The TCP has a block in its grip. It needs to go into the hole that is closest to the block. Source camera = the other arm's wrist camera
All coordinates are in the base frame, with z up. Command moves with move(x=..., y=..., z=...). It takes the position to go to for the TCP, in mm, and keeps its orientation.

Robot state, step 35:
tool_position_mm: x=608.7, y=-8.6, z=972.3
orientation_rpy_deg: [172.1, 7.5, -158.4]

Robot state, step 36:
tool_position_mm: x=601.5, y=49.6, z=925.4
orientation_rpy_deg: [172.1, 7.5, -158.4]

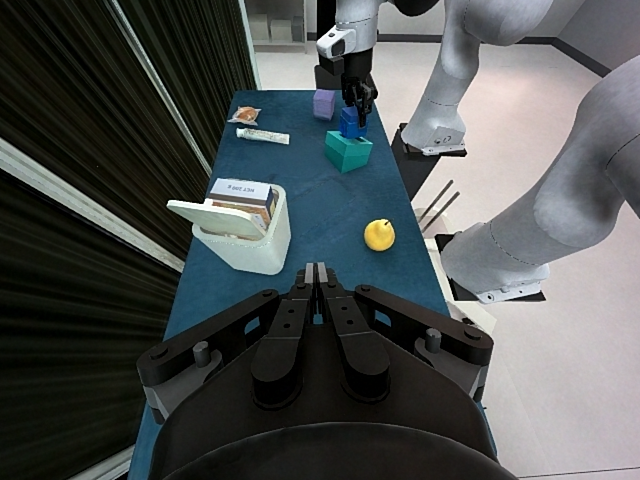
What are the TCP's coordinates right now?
x=601.5, y=49.6, z=925.4
